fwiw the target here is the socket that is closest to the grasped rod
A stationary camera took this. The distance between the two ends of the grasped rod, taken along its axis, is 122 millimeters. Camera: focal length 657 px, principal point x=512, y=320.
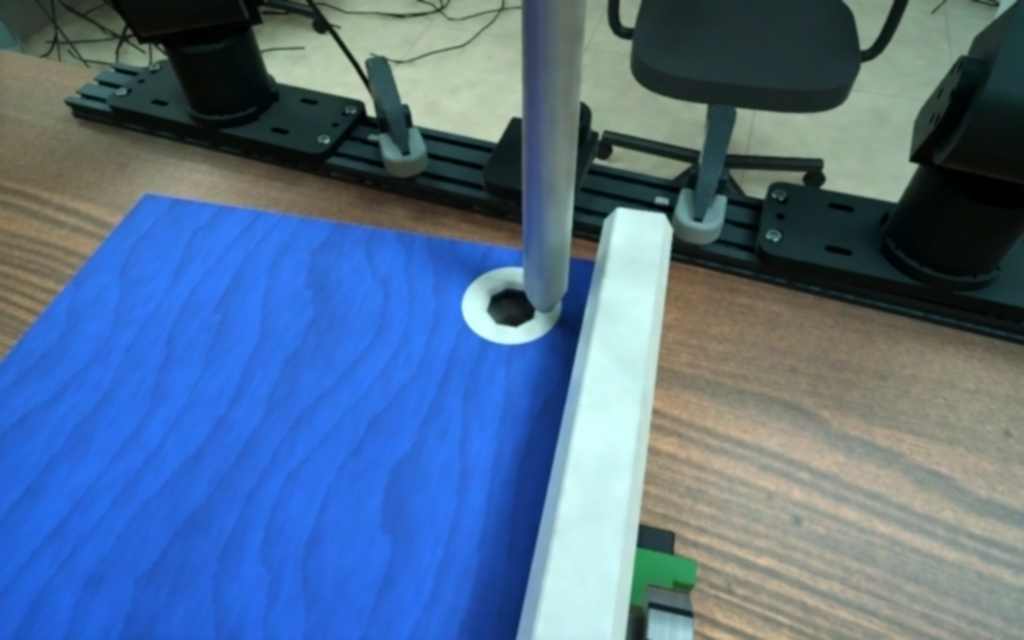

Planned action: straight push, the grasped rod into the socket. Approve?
Not yet. Tilt the grasped rod's top 2° toward the camera, pivoting on its lower end. Shift the grasped rod 5.8 mm left and 2.4 mm away from the camera. Then guide it straight in.
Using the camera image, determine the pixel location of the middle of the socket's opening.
x=511, y=303
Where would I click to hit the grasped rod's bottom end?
x=544, y=307
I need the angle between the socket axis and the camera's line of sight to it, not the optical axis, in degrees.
40°
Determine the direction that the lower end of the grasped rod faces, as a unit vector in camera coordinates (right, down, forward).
[0.02, 0.65, 0.76]
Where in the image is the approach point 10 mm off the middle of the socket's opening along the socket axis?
x=510, y=266
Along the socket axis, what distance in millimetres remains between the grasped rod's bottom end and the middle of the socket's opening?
1.9 mm
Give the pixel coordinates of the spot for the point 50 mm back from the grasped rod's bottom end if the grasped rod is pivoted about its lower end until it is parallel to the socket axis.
x=551, y=36
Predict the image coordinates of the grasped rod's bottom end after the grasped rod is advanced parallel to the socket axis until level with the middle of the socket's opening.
x=544, y=314
